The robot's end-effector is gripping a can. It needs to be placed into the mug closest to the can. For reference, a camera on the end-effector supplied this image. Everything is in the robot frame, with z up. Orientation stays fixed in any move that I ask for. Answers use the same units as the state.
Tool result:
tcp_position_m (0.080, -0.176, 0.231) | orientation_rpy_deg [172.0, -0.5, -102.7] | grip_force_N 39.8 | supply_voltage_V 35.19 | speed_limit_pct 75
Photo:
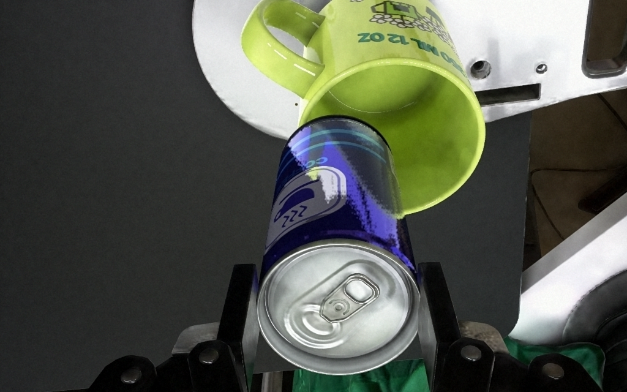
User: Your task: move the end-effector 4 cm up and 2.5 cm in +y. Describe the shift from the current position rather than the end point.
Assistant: (0.000, 0.025, 0.040)
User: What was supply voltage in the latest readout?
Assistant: 35.19 V
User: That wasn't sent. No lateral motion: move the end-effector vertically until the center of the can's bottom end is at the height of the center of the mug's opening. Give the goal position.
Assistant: (0.080, -0.176, 0.225)
